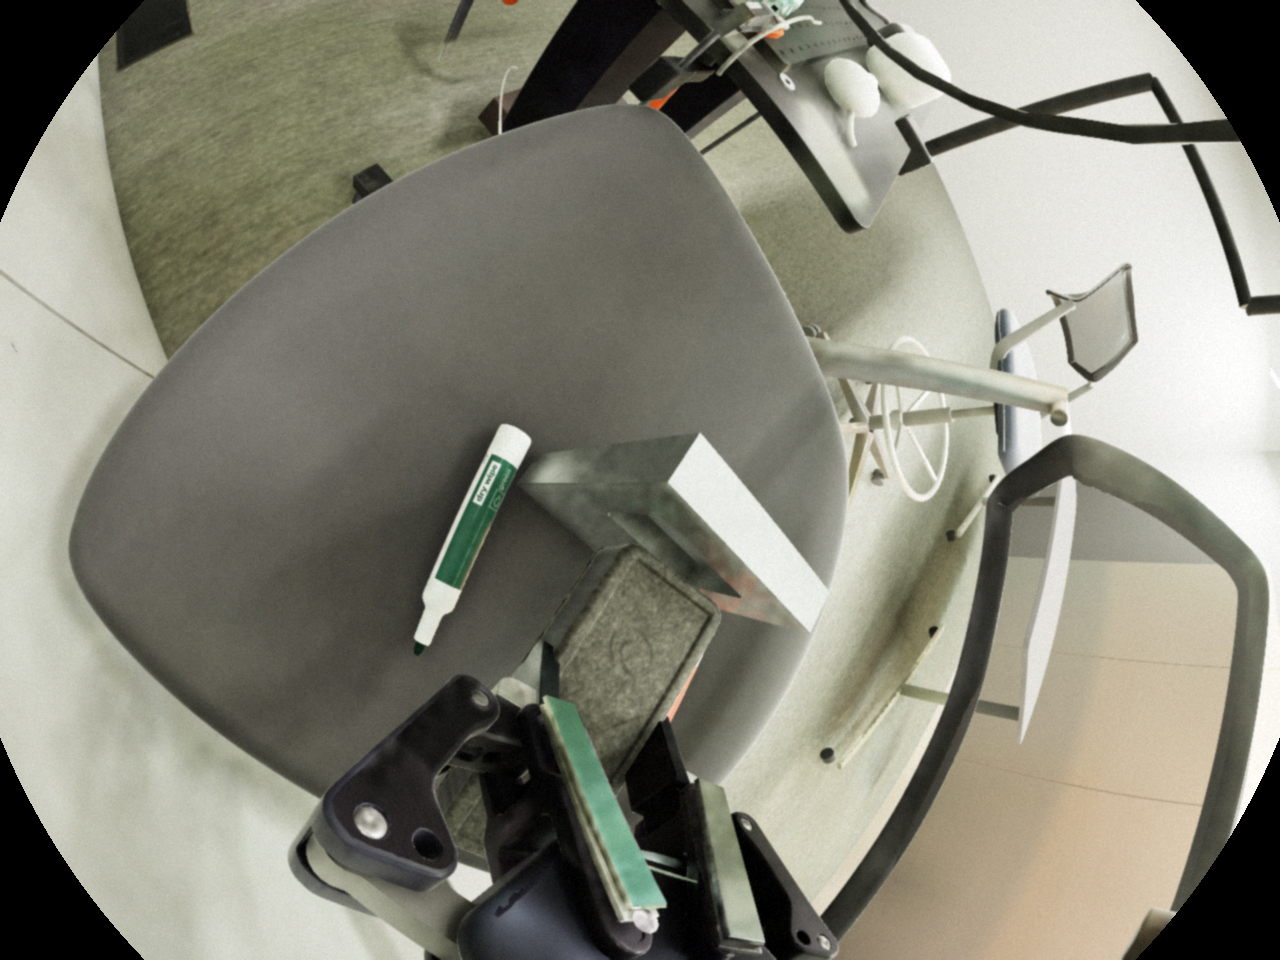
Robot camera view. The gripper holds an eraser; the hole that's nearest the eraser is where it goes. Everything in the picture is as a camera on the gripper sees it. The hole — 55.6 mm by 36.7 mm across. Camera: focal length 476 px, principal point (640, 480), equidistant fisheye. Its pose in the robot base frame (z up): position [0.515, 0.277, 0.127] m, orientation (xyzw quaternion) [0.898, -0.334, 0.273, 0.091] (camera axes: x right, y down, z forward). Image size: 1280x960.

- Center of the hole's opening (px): (674, 556)
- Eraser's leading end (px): (663, 574)
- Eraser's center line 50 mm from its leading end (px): (595, 684)
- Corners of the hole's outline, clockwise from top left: (603, 511), (659, 516), (745, 599), (686, 585)
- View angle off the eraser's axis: 75°
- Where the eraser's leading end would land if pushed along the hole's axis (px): (674, 557)
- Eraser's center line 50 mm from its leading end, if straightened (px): (593, 683)
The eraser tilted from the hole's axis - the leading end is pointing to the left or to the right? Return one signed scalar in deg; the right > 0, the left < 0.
-1
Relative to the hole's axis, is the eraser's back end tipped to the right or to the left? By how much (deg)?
Right, 1°
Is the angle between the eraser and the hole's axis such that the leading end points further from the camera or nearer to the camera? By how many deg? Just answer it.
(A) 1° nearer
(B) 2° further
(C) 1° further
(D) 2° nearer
B
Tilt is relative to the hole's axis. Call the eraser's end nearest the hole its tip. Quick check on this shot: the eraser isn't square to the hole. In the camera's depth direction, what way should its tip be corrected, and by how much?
Toward the camera, 2°
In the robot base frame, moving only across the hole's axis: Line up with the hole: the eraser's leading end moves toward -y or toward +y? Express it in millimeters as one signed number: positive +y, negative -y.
+1
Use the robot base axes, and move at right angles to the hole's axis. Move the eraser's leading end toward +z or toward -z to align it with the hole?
+z
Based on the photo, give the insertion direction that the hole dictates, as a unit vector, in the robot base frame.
[0.99, 0.17, 0.00]
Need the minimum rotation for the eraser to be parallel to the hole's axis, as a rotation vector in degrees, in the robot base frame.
[0, -2, 0]
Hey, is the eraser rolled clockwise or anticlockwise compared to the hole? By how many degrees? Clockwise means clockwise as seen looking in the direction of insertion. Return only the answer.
Anticlockwise, 11°
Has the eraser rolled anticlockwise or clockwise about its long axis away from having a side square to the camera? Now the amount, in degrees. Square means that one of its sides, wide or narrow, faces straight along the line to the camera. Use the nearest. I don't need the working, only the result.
Clockwise, 25°
